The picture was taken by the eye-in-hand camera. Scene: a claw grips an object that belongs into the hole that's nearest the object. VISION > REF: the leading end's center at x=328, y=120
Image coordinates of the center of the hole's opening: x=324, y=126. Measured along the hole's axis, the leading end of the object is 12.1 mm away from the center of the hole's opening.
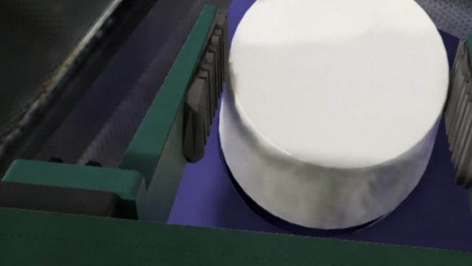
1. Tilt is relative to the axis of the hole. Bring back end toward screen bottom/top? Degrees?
Toward screen bottom, 9.7°
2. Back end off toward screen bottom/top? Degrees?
Toward screen top, 9.7°
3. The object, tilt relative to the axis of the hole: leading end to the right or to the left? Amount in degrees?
left, 1.3°
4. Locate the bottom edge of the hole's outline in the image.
x=322, y=237
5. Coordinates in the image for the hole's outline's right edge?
x=428, y=128
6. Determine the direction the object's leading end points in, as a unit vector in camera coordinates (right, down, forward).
[-0.12, 0.46, 0.88]
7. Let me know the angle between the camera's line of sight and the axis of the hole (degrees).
11.4°
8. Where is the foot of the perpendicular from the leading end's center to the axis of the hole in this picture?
x=325, y=120
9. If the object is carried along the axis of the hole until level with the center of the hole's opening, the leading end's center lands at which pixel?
x=326, y=126
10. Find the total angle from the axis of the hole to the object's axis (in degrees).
9.8°
